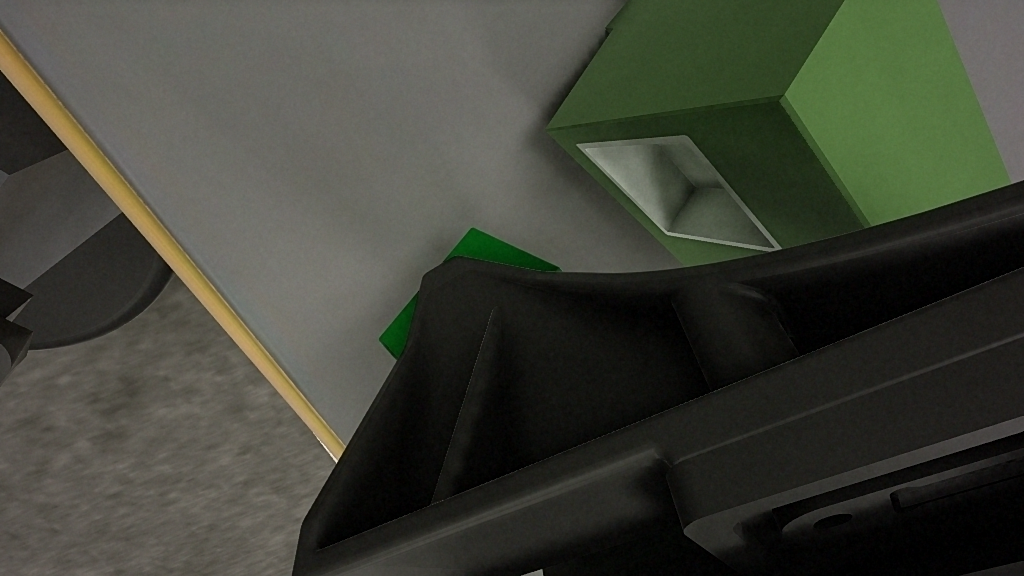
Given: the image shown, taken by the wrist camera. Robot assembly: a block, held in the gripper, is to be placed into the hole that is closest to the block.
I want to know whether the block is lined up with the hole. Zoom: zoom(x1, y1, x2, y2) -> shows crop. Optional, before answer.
zoom(420, 16, 980, 576)
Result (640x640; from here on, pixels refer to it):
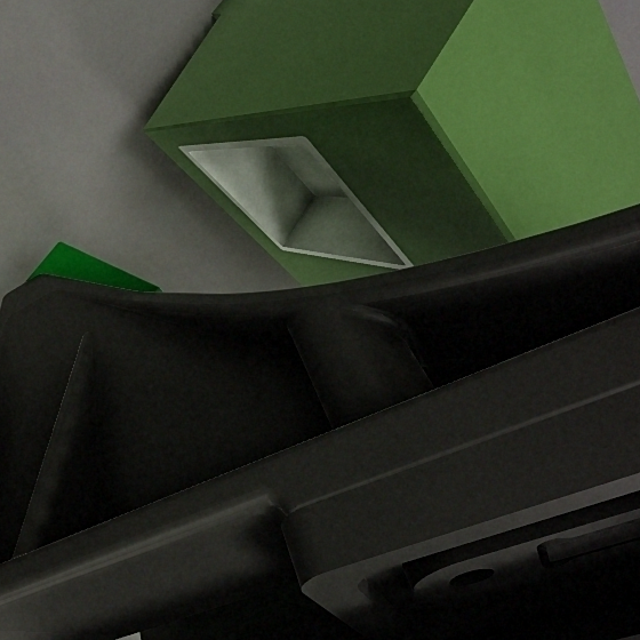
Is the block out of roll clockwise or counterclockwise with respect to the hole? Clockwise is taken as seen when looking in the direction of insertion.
clockwise
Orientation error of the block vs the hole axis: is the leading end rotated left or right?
right
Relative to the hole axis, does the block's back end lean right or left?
left
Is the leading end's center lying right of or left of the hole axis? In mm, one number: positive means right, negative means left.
-14.0
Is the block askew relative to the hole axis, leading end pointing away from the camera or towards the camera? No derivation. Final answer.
away
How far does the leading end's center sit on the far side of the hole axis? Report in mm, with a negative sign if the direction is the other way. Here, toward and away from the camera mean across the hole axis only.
5.5
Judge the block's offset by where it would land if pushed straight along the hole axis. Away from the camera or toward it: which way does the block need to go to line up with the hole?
toward
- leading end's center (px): [149, 310]
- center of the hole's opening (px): [290, 205]
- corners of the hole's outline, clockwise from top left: [187, 151], [303, 143], [406, 265], [282, 246]
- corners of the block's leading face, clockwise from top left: [59, 239], [159, 285], [241, 383], [141, 326]
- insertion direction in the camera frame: [0.55, -0.83, 0.07]
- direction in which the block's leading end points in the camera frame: [0.62, -0.77, 0.13]
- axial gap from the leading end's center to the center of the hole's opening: 37.0 mm
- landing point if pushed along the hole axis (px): [233, 181]
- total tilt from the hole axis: 6°
